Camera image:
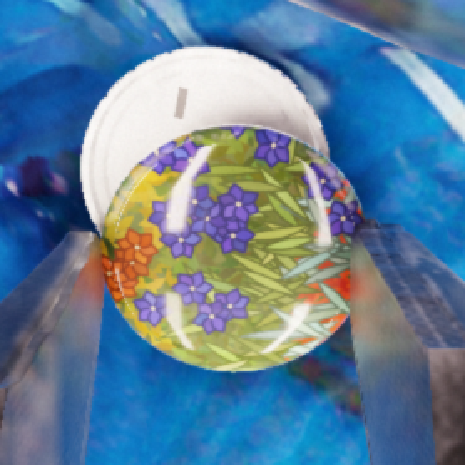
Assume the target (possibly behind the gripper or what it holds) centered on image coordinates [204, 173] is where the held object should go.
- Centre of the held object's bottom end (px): [234, 250]
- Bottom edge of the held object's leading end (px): [233, 365]
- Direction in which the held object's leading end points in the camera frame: [0.03, -0.36, 0.93]

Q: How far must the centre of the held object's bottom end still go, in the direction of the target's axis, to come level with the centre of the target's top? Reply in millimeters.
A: Can't tell exactly when looking along the axis: probably 1 to 17 mm. A side view would help.
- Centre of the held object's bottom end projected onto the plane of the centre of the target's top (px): [235, 243]

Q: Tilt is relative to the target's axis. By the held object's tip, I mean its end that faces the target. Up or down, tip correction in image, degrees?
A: Down 9°

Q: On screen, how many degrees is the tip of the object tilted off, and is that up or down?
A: 9°, up

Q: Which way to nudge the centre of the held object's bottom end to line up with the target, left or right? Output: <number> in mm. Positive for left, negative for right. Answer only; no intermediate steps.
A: 5.1

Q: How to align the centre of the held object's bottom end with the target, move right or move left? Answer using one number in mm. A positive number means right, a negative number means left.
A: -5.1

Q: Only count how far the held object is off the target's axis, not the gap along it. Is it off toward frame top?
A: No

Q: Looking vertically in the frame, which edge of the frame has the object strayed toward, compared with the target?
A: The bottom edge

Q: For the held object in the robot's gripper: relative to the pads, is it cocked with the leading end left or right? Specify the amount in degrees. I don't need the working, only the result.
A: 0 deg
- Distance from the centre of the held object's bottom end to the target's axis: 13.0 mm
